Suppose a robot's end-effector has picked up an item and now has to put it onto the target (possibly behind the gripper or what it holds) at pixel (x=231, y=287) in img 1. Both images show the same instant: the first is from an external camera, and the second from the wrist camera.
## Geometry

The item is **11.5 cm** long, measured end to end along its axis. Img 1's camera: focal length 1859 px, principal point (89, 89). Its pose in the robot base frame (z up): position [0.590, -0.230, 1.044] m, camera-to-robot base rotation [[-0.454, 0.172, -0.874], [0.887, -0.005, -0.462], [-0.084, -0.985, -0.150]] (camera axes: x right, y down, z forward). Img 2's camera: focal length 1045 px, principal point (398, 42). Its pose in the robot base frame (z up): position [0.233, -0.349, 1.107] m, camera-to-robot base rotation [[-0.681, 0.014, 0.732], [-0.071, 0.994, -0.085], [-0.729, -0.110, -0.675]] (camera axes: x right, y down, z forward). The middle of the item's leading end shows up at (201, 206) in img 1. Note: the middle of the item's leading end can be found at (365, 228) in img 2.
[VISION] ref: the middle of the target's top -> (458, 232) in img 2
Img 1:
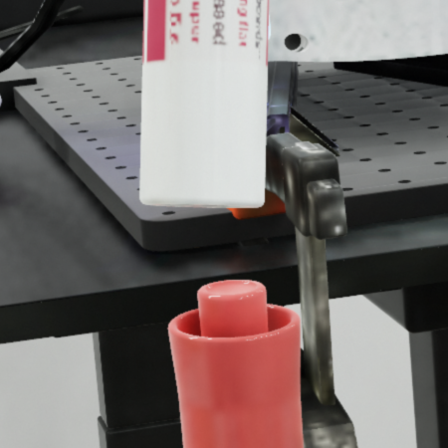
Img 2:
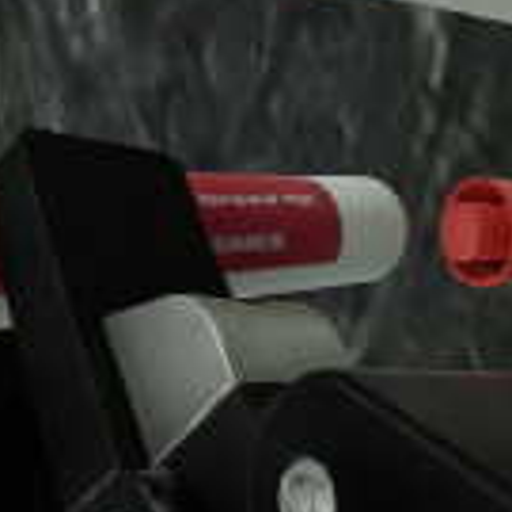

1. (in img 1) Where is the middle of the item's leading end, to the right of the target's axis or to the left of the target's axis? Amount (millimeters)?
3 mm left

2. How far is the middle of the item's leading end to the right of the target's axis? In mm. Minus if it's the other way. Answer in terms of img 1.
-3

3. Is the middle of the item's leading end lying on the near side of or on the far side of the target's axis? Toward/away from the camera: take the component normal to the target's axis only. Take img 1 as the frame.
near side

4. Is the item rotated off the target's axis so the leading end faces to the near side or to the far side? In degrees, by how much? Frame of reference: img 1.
14° to the near side

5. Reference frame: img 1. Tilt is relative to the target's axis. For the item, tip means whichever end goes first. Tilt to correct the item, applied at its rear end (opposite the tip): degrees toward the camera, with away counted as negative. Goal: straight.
14°
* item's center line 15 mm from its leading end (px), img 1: (204, 95)
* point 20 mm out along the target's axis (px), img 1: (220, 148)
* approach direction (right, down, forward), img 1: [0.08, 0.99, 0.15]
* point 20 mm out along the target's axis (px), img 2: (371, 233)
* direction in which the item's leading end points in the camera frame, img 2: [0.53, 0.12, 0.84]
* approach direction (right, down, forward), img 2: [0.73, 0.11, 0.68]
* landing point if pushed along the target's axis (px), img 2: (423, 228)
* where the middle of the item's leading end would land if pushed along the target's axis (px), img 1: (209, 303)

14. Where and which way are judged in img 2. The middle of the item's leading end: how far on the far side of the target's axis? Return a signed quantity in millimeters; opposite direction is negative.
+8
